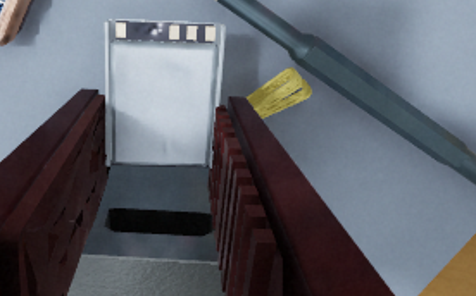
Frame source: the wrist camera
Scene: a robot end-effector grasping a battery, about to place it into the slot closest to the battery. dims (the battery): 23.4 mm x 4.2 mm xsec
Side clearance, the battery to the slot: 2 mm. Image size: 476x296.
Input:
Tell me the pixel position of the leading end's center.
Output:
(160, 165)

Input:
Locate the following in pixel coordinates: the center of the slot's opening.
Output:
(159, 221)

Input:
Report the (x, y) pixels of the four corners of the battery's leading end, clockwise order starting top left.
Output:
(108, 160), (212, 162), (214, 171), (105, 168)

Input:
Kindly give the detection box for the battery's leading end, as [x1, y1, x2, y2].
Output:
[105, 160, 214, 171]

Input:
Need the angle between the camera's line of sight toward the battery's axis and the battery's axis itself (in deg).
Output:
63°

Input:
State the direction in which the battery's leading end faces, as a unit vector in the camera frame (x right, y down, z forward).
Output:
[-0.04, 0.96, 0.28]

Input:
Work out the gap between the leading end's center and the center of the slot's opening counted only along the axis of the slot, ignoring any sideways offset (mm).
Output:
21.0 mm

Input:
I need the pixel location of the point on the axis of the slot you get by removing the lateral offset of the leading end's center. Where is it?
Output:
(161, 153)

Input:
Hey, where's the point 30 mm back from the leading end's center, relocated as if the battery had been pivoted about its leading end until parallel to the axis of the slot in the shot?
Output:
(164, 30)

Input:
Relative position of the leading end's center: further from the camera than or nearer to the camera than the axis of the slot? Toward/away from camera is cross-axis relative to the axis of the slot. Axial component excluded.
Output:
nearer

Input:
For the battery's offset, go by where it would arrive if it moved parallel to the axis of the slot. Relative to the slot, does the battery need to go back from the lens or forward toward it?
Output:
Back from the lens, 4.8 mm.

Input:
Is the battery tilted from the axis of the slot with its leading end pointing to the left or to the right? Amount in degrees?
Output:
0°

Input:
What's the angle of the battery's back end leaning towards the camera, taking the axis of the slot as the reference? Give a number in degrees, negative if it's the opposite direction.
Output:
-9

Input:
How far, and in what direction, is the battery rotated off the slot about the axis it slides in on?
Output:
3 degrees counterclockwise

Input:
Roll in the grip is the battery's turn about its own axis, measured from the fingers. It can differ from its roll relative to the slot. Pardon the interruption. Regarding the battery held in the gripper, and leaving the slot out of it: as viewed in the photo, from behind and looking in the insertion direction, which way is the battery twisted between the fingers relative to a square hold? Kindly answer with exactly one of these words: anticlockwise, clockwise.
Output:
anticlockwise
